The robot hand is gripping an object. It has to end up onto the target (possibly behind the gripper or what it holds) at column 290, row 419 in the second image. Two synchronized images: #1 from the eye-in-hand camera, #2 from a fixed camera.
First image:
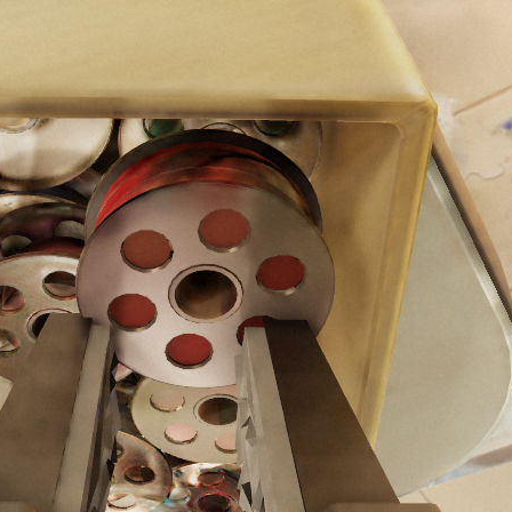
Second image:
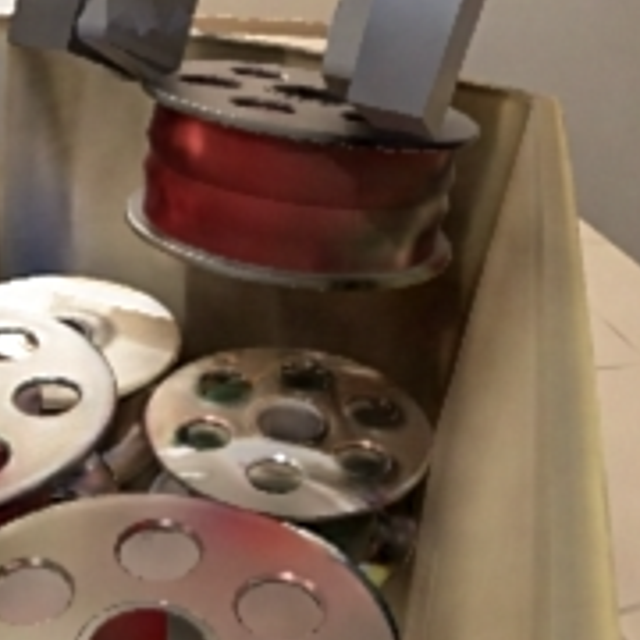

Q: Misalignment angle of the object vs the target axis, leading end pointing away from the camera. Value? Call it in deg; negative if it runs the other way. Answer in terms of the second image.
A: -5
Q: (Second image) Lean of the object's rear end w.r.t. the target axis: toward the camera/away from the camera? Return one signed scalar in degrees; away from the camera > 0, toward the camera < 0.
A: +5
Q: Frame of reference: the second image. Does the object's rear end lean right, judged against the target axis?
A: yes
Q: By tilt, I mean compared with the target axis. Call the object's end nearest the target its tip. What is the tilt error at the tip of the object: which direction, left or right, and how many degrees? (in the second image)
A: Left, 2°
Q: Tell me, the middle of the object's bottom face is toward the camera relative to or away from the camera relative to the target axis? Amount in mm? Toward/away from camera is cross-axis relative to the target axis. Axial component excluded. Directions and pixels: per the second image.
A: away, 1.0 mm
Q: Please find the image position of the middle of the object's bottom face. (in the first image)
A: (203, 233)
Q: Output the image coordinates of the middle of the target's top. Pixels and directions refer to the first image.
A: (220, 149)
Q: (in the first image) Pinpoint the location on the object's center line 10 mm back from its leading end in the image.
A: (205, 288)
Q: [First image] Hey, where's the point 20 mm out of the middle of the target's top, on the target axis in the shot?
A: (222, 252)
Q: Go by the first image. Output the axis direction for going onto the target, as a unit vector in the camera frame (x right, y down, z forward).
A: [-0.01, -0.67, 0.74]
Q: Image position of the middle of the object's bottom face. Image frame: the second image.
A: (288, 229)
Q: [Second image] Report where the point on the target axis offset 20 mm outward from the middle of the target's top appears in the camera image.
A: (314, 208)
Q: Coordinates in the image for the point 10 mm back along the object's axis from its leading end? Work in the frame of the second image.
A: (309, 107)
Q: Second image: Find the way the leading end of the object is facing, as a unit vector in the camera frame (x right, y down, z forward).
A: [-0.24, 0.88, 0.42]
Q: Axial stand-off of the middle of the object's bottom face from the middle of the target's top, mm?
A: 17.6 mm
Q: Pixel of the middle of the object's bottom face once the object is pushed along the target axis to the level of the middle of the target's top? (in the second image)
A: (270, 411)
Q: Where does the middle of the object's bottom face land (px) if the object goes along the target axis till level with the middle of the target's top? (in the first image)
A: (204, 144)
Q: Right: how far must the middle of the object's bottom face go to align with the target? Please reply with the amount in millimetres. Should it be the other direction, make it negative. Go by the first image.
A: +2.0
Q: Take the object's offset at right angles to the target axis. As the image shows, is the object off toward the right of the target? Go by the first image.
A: No
